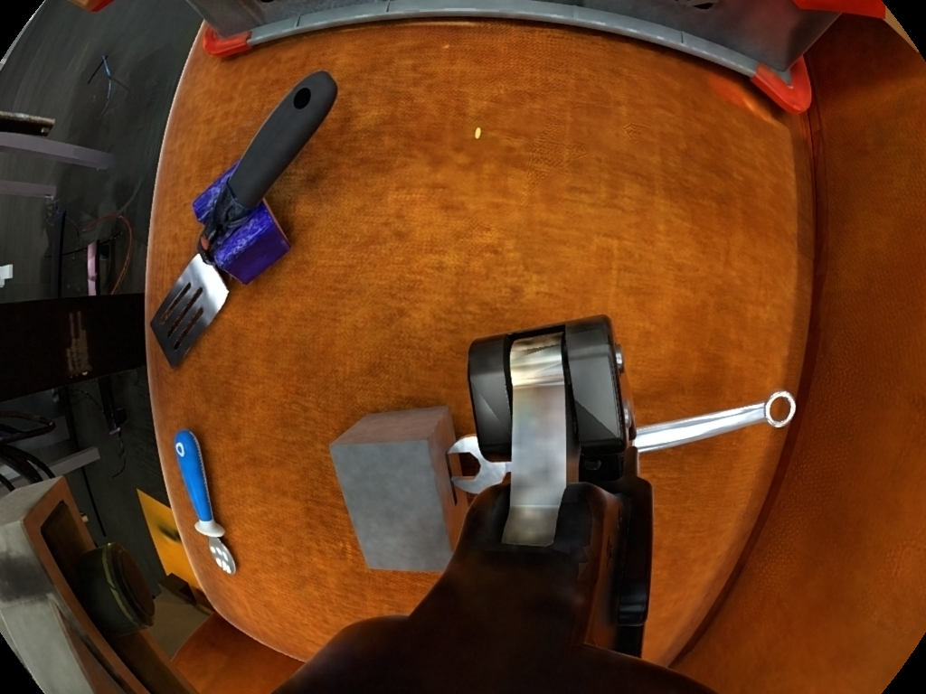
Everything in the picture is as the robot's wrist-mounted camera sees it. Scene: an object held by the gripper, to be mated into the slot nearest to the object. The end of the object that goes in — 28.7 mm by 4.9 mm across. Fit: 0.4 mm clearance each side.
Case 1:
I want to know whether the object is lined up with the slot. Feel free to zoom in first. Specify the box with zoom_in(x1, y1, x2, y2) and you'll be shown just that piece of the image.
zoom_in(380, 410, 510, 540)
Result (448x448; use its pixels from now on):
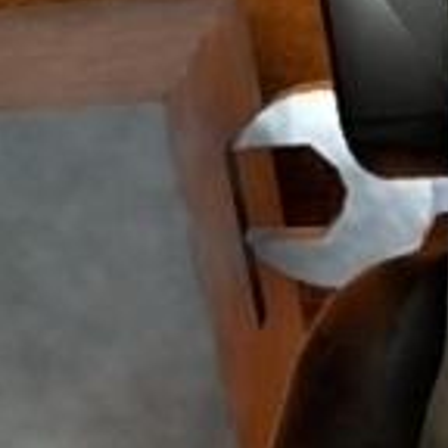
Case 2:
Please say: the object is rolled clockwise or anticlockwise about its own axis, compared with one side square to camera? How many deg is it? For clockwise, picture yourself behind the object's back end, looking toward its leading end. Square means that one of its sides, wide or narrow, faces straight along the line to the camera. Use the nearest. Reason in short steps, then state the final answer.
Across its leading end, its midline runs from (229, 137) to (250, 249)
Square to the camera, that would run from (234, 135) to (245, 253)
So it's rolled about 17° anticlockwise
=> Anticlockwise, 17 degrees
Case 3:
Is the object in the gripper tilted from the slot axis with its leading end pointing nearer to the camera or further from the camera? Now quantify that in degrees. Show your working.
Leading end at (240, 194)
10 mm back along its center line: (309, 188)
If it were straight, that would be at (311, 189)
The difference has a component of 1.4 px nearer to the camera
At about 1.45 px/mm, that's 1.4 / 1.45 = 1.0 mm
Its back end leans asin(1.0 / 10) = 6° that way, so its leading end points further from the camera
=> Further, 6 degrees
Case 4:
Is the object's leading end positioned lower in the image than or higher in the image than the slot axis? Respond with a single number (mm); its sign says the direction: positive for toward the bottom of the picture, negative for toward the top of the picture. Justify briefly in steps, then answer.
Leading end at (240, 194), slot at (246, 237)
Gap along the axis ≈ 0.7 mm
Pushed straight in, it lands at (235, 194)
Its miss has a component of 43.1 px toward the top of the picture
Scale that way ≈ 7.08 px/mm
Offset = 43.1 / 7.08 = 6.1 mm
=> -6.1
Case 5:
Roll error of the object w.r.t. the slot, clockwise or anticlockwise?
Clockwise
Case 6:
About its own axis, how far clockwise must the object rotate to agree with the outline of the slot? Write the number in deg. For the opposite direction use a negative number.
-9
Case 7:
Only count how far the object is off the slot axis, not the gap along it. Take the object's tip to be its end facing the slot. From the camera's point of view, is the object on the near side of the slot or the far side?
The near side.
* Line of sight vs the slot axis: 76 degrees
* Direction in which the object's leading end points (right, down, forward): [-0.95, 0.18, 0.26]
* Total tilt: 5 degrees
